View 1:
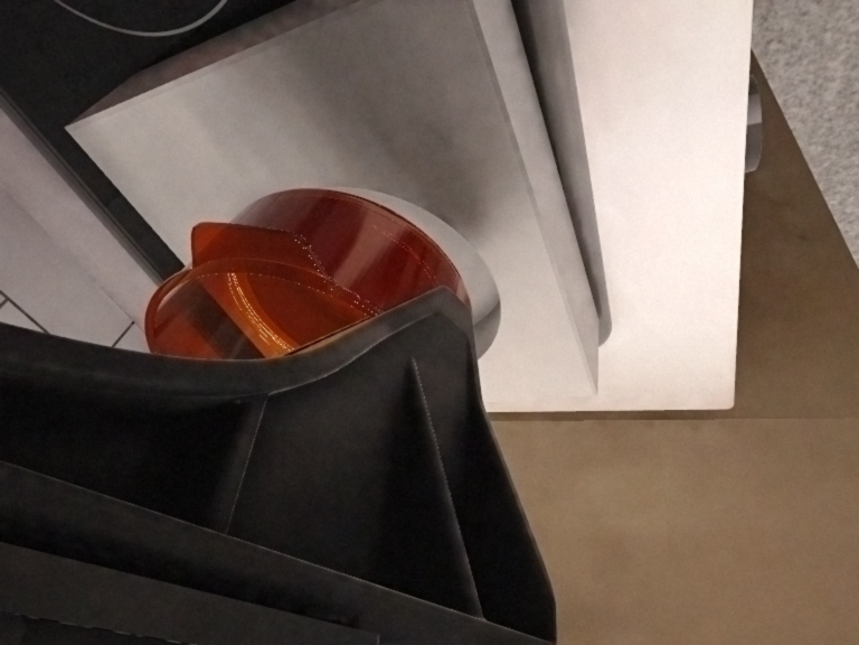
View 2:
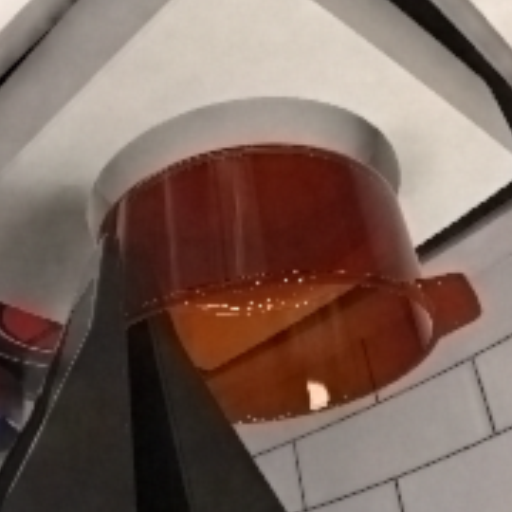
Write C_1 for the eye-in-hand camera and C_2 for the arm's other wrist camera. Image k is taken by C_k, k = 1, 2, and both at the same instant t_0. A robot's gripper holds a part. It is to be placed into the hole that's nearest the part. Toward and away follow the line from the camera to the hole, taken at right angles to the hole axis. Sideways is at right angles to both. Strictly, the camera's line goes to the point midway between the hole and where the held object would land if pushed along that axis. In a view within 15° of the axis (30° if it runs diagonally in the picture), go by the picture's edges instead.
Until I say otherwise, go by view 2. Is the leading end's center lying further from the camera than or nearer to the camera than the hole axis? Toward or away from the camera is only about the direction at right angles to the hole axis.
further
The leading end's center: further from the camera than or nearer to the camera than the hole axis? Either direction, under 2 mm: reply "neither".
further
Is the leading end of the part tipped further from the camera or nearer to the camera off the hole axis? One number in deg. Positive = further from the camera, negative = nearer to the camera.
-2
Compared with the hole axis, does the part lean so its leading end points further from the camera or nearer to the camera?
nearer
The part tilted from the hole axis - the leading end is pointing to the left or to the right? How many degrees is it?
right, 2°
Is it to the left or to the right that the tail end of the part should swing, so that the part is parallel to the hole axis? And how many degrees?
right, 2°
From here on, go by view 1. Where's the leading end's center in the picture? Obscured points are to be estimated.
[348, 297]
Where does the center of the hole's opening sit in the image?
[370, 300]
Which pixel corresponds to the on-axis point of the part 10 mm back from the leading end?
[336, 319]
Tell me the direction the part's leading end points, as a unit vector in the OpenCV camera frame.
[0.24, -0.69, 0.69]
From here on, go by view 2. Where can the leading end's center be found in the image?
[248, 234]
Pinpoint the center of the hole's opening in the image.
[246, 211]
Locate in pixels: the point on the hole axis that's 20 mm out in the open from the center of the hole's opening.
[257, 275]
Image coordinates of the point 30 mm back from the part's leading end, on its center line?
[261, 335]
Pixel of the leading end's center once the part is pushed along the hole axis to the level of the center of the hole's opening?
[247, 226]
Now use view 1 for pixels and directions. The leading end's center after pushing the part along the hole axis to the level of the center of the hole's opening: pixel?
[350, 291]
